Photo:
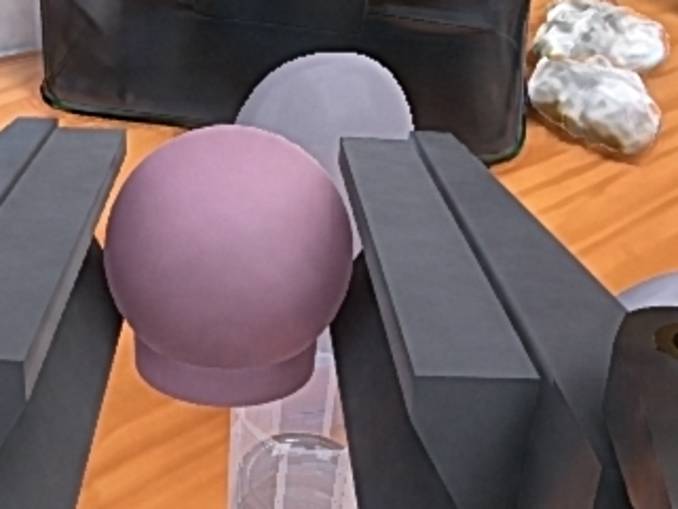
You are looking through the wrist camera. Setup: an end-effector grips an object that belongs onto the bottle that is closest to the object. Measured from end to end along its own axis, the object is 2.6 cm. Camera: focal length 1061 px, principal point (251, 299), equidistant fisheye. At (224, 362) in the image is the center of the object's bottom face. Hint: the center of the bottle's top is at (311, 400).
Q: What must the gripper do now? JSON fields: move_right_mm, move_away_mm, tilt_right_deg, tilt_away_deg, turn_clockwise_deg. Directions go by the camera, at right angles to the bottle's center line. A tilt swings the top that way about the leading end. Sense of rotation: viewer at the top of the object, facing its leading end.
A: {"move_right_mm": 9.7, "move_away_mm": 0.7, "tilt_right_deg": 1, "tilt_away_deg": -13, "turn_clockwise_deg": 0}
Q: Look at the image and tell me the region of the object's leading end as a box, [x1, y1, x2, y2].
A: [134, 321, 314, 409]
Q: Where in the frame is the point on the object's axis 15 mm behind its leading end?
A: (229, 231)
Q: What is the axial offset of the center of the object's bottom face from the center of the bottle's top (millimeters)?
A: 5.3
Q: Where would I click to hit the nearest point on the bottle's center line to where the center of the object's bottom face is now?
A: (315, 364)
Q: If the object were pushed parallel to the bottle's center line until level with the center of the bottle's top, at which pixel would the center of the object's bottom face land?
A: (223, 398)
